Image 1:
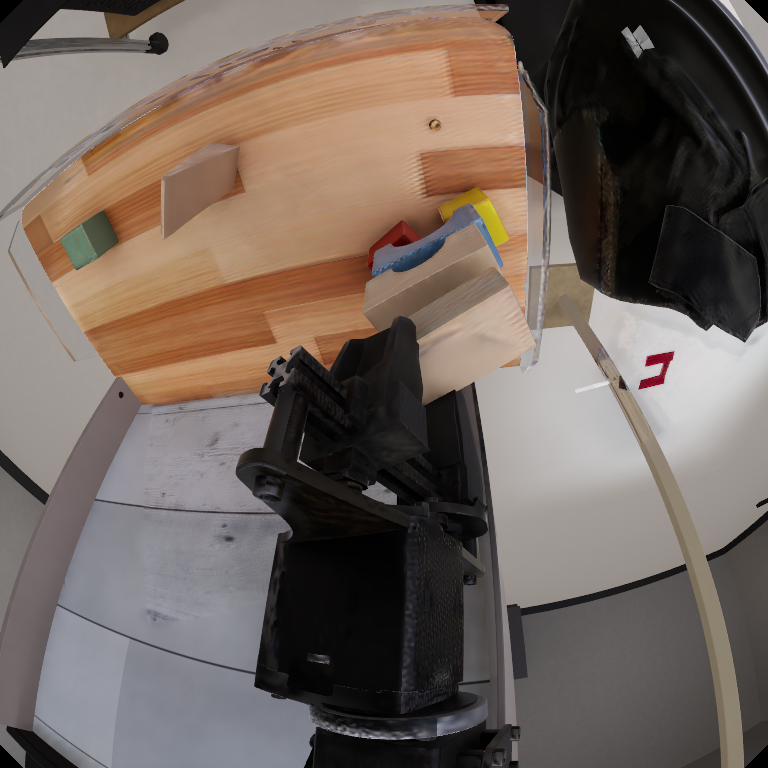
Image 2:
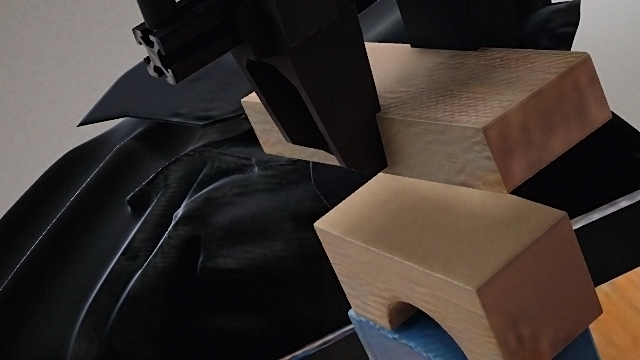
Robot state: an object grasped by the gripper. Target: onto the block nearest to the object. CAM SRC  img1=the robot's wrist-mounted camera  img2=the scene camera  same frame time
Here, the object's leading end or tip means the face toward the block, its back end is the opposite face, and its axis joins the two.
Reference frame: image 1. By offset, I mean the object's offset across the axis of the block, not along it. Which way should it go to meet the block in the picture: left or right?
Right
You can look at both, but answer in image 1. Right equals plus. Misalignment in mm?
-17.0 mm
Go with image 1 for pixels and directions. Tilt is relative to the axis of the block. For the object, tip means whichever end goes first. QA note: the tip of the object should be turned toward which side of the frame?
Right
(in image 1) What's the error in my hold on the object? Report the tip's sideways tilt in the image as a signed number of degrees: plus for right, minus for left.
-8°
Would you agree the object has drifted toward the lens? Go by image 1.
No
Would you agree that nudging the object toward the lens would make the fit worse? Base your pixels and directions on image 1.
No
